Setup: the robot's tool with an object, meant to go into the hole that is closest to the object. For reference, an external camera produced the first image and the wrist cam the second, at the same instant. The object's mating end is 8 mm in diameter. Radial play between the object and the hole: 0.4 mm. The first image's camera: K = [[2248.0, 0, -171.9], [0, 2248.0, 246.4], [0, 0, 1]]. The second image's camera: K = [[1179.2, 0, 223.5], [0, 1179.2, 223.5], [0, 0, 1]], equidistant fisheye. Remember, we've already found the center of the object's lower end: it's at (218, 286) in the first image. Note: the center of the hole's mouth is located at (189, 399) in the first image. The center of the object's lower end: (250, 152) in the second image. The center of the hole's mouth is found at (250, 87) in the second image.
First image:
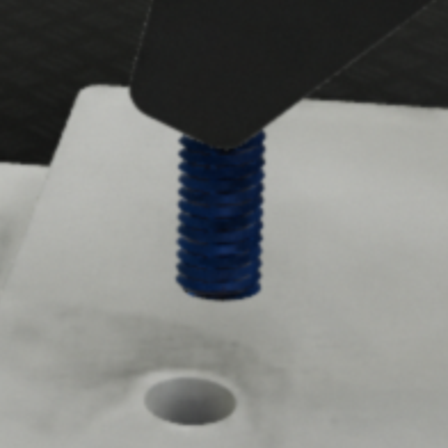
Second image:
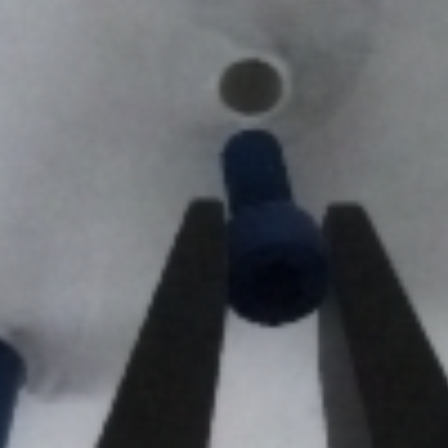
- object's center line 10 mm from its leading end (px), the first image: (220, 188)
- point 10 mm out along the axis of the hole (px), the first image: (193, 311)
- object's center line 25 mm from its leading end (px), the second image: (274, 269)
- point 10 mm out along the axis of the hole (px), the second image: (249, 126)
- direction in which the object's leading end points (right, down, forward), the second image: [-0.09, -0.59, 0.80]
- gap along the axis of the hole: 12.9 mm
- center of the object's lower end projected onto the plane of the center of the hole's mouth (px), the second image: (252, 101)
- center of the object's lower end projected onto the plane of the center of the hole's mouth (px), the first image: (212, 400)
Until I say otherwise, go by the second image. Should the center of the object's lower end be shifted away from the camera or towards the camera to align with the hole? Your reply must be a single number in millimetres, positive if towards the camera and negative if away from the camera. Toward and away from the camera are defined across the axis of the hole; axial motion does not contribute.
2.2
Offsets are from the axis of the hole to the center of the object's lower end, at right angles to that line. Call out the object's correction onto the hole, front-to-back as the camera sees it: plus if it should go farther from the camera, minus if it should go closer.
-2.2 mm
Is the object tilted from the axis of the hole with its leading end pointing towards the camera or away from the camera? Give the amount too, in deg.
away, 1°
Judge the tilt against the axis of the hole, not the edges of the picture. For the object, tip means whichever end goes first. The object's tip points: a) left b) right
a
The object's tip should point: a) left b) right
b
